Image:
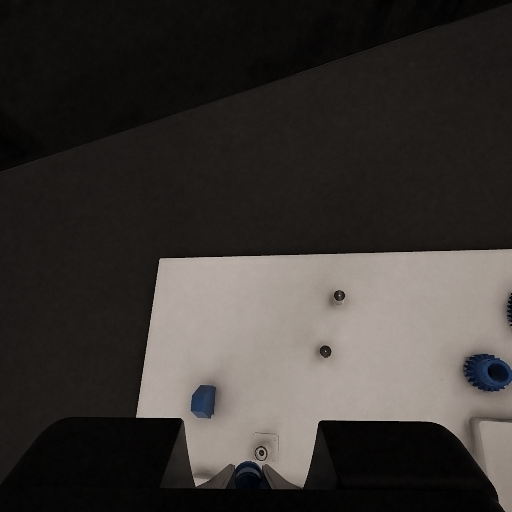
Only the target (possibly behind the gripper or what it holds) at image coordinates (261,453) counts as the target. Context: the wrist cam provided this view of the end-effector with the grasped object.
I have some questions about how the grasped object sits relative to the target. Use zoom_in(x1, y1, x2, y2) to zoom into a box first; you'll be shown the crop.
zoom_in(210, 412, 310, 512)
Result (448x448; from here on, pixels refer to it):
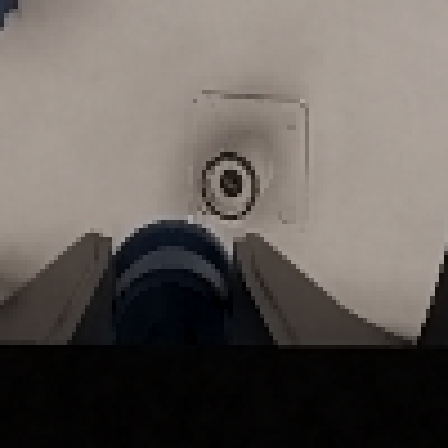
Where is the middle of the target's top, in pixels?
(228, 186)
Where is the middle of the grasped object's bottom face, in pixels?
(171, 299)
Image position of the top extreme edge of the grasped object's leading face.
(172, 217)
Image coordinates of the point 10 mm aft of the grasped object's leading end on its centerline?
(170, 332)
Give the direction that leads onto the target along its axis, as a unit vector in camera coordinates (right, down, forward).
[0.20, 0.33, 0.92]
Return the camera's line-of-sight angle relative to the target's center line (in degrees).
16 deg
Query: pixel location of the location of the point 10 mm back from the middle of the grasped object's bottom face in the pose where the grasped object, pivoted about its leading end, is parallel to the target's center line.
(148, 332)
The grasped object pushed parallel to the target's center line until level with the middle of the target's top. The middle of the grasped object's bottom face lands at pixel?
(272, 161)
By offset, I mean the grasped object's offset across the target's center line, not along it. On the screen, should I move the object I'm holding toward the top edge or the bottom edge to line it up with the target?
bottom
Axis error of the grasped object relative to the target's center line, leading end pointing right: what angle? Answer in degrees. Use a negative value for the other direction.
-12
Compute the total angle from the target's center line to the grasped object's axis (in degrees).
12 deg
